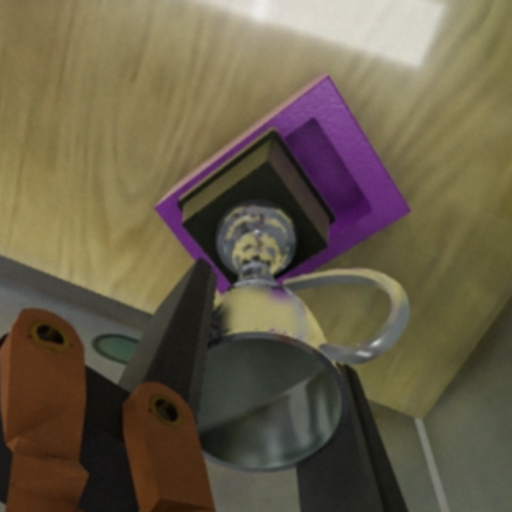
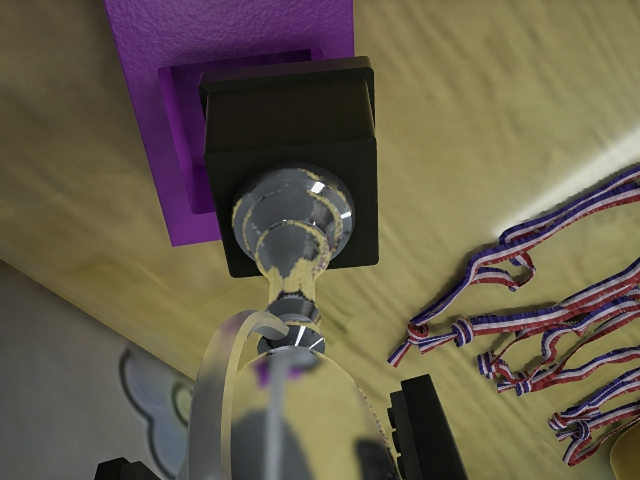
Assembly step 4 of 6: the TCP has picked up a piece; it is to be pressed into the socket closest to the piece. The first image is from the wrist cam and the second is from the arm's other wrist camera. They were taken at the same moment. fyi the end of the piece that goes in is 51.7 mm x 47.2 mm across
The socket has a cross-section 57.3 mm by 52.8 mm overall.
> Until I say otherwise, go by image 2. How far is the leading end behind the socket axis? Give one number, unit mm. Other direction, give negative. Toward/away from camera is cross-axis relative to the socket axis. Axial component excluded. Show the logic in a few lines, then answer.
Image 2: leading end at (294, 145), socket at (252, 137)
Image 1: leading end at (256, 206), socket at (292, 199)
Let g be the gap along the axis, d the offset away from image 2's camera, and s the offset to the right in image 2
s ≈ 12.8 mm
In image 2 it looks 3.7 mm out along the axis: 0.48 g + 0.88 d - 0.05 s = 3.7
In image 1 it looks 3.2 mm out along the axis: 0.24 g - 0.62 d - 0.75 s = 3.2
Solving: g = 27.4 mm, d = -10.0 mm
So: -10.0
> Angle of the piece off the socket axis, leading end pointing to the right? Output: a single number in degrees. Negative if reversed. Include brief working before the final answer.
Leading end at (294, 145)
50 mm back along its center line: (299, 252)
If it were straight, that would be at (319, 248)
The difference has a component of 19.9 px to the left
At about 4.21 px/mm, that's 19.9 / 4.21 = 4.7 mm
Its back end leans asin(4.7 / 50) = 5° that way, so its leading end points to the right
So: 5
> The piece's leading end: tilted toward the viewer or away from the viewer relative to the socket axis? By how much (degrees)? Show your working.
Leading end at (294, 145)
50 mm back along its center line: (299, 252)
If it were straight, that would be at (319, 248)
The difference has a component of 0.7 px away from the viewer
At about 3.25 px/mm, that's 0.7 / 3.25 = 0.2 mm
Its back end leans asin(0.2 / 50) = 0° that way
So: 0 deg
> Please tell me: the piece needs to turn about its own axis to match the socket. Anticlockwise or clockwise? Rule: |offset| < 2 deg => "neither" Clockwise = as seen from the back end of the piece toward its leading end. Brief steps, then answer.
Across its leading end, its midline runs from (216, 152) to (372, 137)
Matched to the socket, that would run from (216, 152) to (372, 138)
So it's rolled about 0°
So: neither
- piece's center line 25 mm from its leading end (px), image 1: (255, 226)
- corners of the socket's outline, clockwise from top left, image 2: (155, 67), (322, 47), (332, 195), (192, 215)
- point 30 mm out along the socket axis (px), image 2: (258, 184)
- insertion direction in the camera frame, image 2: [-0.15, -0.61, 0.78]
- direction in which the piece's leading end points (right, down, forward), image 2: [-0.06, -0.63, 0.78]
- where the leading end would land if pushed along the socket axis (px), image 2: (284, 104)
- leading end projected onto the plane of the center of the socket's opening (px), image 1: (260, 191)
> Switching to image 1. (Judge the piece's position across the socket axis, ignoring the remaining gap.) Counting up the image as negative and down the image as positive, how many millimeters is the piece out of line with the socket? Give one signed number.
-3.4 mm
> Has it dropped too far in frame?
No
